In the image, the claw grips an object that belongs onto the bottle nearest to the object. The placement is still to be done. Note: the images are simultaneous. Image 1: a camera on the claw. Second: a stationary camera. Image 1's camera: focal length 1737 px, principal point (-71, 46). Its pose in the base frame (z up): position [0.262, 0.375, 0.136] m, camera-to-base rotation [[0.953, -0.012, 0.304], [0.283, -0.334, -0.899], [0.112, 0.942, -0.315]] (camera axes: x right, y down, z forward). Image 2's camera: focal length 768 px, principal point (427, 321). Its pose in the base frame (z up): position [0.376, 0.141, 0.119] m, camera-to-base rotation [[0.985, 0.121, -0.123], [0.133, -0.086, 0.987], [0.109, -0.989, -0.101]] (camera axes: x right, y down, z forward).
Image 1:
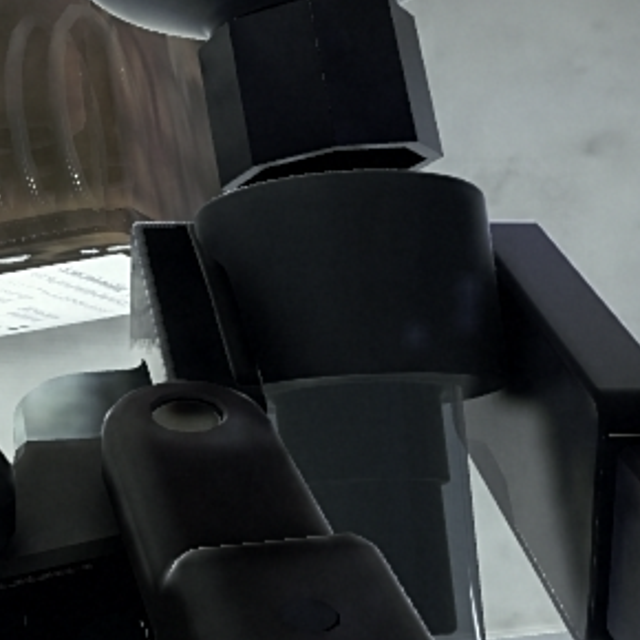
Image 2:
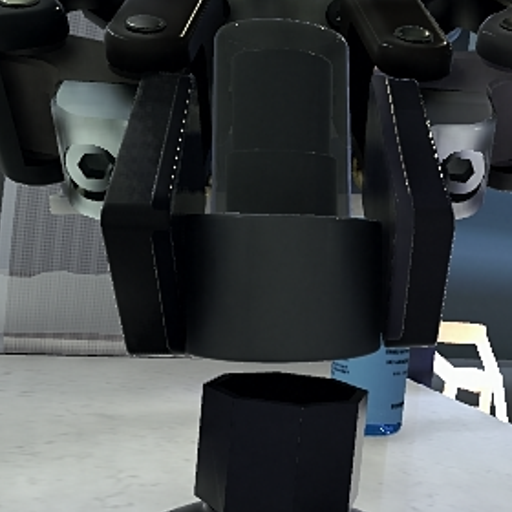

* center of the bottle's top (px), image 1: (329, 173)

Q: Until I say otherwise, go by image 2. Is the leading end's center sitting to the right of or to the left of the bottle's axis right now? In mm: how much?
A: left, 1.1 mm
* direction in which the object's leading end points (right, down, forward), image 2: [-0.02, 1.00, 0.10]
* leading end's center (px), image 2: (282, 349)
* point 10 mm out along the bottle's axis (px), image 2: (294, 309)
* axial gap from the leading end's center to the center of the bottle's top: 4.1 mm
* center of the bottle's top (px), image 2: (287, 387)
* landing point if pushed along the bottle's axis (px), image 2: (279, 379)
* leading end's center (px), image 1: (336, 205)

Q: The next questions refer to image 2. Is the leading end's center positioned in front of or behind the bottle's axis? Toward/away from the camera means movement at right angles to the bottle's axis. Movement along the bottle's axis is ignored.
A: behind

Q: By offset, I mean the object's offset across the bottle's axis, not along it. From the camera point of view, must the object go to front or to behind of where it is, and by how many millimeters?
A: To front, 4.5 mm
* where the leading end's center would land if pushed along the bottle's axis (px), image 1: (328, 162)
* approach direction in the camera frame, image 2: [-0.11, 0.99, 0.10]

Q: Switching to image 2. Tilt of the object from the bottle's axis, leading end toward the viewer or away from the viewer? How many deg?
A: toward, 1°
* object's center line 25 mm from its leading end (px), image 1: (366, 486)
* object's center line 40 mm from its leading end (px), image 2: (283, 36)
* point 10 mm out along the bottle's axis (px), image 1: (349, 277)

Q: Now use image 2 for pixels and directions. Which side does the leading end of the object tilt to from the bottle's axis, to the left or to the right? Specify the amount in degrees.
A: right, 5°
